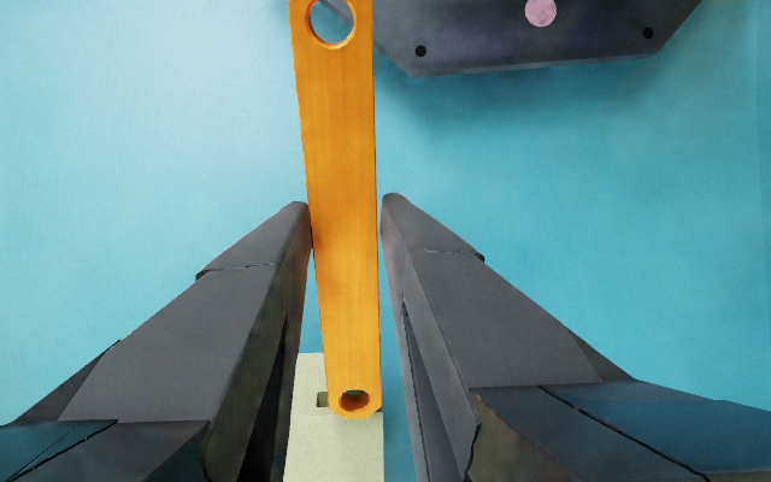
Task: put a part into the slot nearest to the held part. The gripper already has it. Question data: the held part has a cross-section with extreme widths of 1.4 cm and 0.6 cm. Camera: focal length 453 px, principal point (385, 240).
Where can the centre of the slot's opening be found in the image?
(341, 398)
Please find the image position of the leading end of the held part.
(356, 410)
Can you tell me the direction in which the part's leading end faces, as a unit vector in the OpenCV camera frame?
[0.01, 0.88, 0.48]
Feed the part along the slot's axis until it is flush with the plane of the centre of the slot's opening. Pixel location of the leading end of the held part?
(356, 416)
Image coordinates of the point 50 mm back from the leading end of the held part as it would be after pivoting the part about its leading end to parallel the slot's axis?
(349, 241)
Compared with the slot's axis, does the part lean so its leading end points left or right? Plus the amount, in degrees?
right, 1°
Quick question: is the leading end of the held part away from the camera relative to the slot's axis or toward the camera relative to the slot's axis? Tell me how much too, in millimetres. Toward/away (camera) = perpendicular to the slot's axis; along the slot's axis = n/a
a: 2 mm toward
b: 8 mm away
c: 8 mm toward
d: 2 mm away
c
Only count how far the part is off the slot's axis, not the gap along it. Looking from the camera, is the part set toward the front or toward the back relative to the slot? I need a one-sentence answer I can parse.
It is set toward the front.
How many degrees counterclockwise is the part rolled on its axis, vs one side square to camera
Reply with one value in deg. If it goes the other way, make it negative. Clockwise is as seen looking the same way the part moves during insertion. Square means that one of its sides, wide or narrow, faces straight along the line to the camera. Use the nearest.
-3
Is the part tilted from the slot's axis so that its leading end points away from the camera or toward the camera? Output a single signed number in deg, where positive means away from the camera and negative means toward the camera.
7
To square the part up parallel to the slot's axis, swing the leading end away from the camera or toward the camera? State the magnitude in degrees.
toward, 7°
